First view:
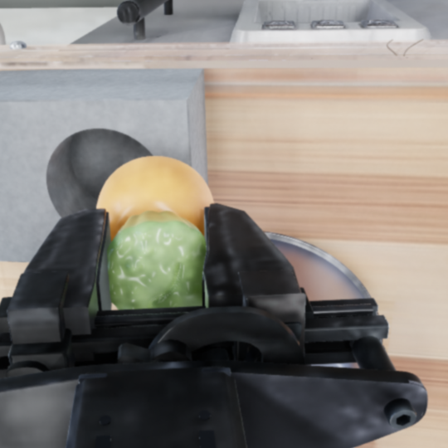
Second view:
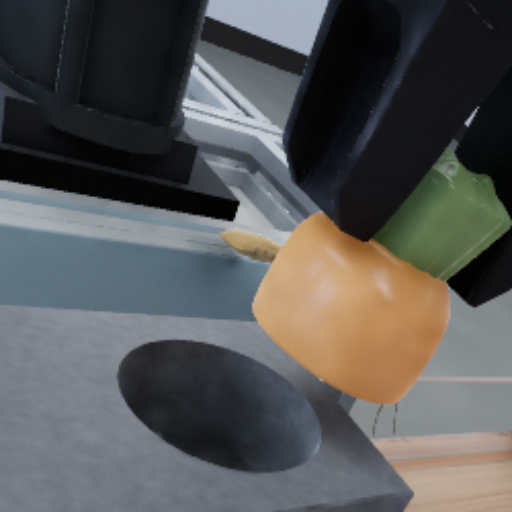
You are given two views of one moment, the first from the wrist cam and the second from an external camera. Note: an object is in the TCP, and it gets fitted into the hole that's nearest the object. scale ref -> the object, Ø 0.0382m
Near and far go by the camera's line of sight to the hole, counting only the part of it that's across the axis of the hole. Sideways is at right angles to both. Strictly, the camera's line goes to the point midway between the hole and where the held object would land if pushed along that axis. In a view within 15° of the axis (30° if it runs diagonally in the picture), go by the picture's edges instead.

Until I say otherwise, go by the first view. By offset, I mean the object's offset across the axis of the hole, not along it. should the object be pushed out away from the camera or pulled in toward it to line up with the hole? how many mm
pushed out away from the camera, 9.4 mm
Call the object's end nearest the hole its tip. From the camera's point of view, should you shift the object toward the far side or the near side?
The far side
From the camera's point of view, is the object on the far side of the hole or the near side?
The near side
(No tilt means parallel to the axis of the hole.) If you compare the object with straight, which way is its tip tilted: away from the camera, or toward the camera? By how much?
Away from the camera, 6 degrees
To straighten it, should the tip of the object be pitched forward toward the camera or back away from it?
The tip should be pitched forward toward the camera.
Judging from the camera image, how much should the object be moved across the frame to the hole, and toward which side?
18.5 mm toward the left
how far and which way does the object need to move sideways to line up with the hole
18.5 mm left
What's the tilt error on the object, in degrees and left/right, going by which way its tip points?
9° left
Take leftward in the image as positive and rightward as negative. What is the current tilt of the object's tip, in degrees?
9°
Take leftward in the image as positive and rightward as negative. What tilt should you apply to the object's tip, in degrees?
-9°
